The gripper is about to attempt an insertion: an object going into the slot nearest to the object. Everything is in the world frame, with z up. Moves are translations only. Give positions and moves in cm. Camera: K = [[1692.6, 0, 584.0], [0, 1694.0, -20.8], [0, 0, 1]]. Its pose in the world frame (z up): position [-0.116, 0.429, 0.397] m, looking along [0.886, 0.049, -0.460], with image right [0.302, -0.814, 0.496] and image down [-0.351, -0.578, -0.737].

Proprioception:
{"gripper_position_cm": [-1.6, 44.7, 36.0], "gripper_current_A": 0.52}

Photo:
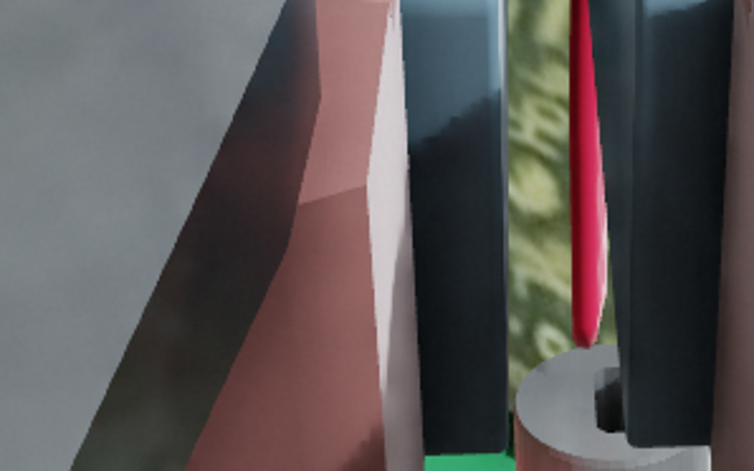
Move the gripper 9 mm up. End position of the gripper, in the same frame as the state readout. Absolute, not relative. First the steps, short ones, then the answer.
Now at [-1.6, 44.7, 36.0]
Move by [0.0, 0.0, 0.9]
x: -1.6 + 0.0 = -1.6
y: 44.7 + 0.0 = 44.7
z: 36.0 + 0.9 = 36.9
Final answer: [-1.6, 44.7, 36.9]
